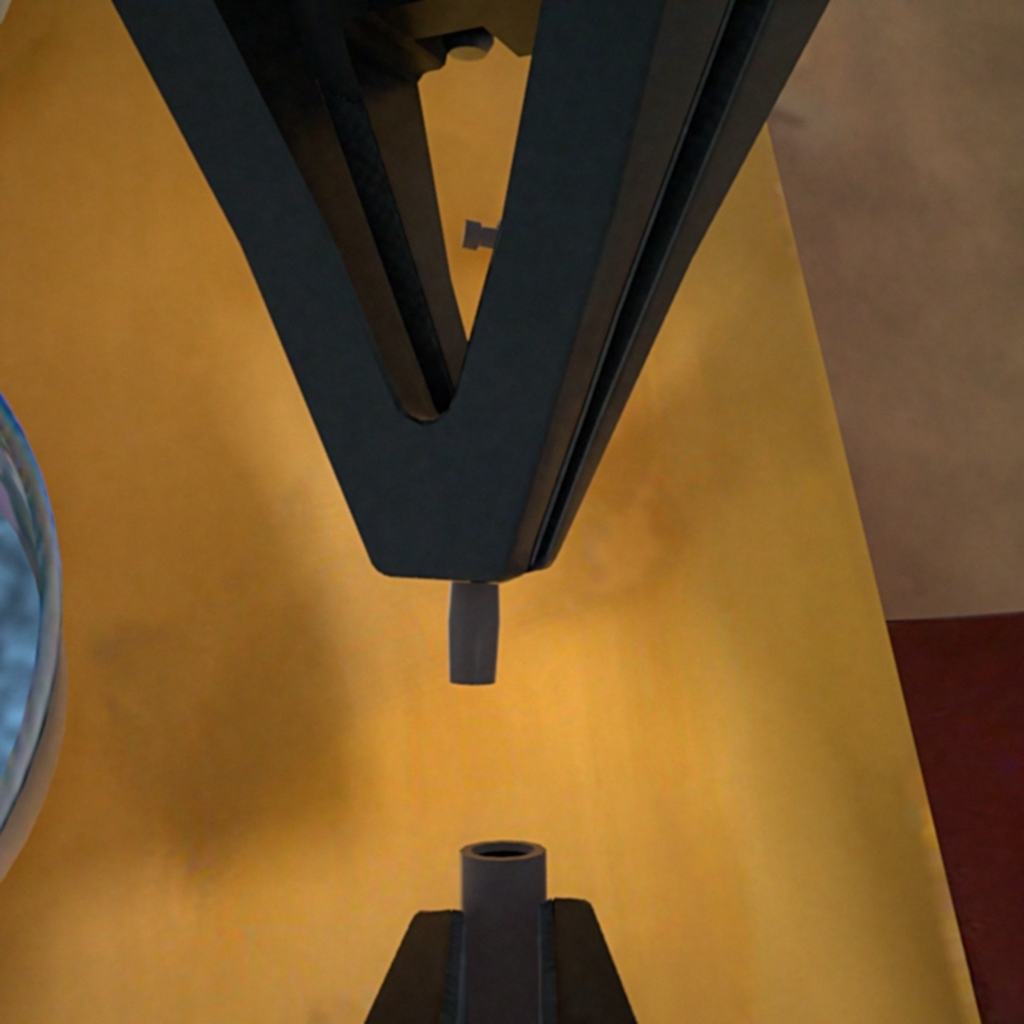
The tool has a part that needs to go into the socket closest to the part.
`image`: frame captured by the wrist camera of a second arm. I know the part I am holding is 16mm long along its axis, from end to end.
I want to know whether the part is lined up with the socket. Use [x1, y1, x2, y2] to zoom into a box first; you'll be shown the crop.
[260, 540, 670, 950]
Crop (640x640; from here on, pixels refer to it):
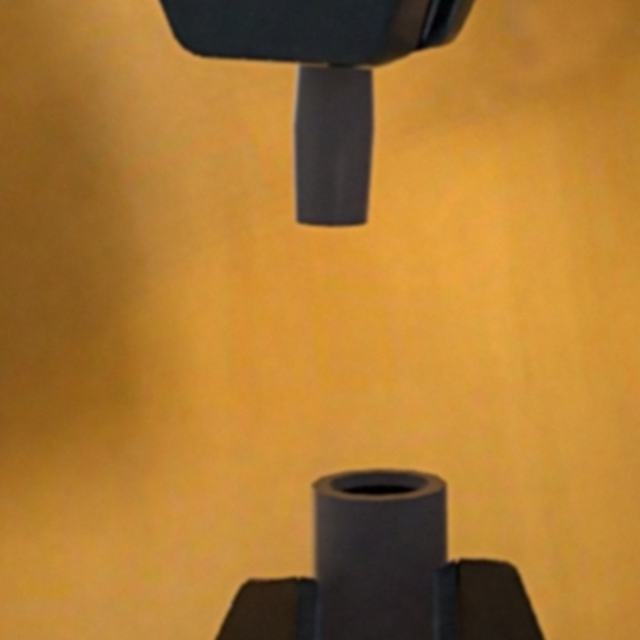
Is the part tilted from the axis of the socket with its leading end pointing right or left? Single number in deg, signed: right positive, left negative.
-1
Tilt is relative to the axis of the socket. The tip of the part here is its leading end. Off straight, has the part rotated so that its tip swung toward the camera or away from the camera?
Away from the camera
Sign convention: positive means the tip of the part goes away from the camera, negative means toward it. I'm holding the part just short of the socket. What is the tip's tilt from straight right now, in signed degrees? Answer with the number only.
5
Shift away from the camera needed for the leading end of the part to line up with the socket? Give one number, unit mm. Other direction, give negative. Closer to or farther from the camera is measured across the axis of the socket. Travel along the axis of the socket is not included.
+2
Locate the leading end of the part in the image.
(331, 222)
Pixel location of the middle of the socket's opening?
(378, 484)
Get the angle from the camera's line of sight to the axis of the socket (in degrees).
78 deg
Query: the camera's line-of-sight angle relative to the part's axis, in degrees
82 deg
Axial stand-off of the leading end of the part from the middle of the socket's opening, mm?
16 mm
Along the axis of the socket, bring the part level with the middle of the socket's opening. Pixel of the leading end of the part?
(329, 490)
